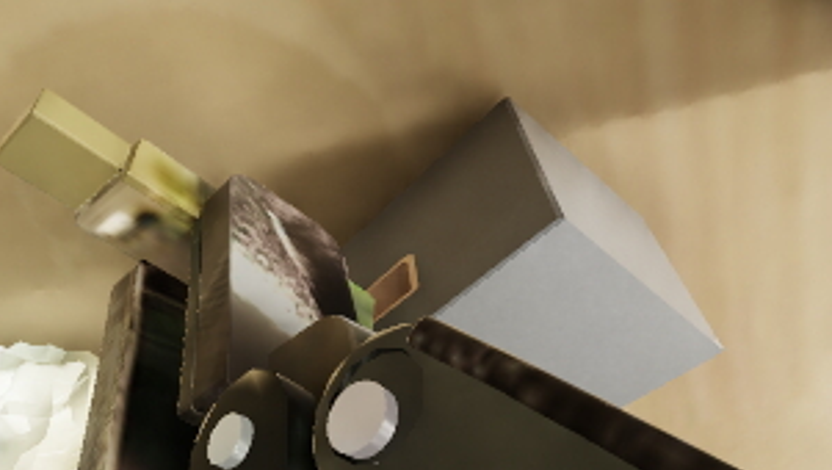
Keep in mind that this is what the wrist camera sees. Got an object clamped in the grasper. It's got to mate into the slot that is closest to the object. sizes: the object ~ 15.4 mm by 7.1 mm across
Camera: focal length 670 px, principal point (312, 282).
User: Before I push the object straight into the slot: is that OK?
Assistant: No. Swing the object's rear end 7.2 degrees farther from the camera, pivoting on its leading end. Roll it 13.2 degrees counterclockwise, as seen from its rear end. Move the object 6.9 mm up in the image. Then push it straight in.
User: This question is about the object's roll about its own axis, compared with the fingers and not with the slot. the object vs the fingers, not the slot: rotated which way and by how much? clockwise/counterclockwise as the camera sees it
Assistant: clockwise, 15.0°
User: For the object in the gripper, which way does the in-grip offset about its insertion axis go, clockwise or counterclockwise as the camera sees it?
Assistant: clockwise
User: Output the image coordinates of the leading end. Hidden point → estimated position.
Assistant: (339, 329)
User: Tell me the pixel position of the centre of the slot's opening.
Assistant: (375, 302)
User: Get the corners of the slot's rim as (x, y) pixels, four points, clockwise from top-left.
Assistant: (342, 312), (406, 258), (411, 289), (344, 344)
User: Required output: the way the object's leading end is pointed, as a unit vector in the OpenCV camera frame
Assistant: [0.71, 0.47, 0.52]
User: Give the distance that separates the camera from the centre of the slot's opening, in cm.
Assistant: 11.1 cm
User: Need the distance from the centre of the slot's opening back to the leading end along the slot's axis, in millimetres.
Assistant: 3.2 mm
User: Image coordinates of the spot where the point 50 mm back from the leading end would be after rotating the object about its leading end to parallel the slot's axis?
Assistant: (52, 159)
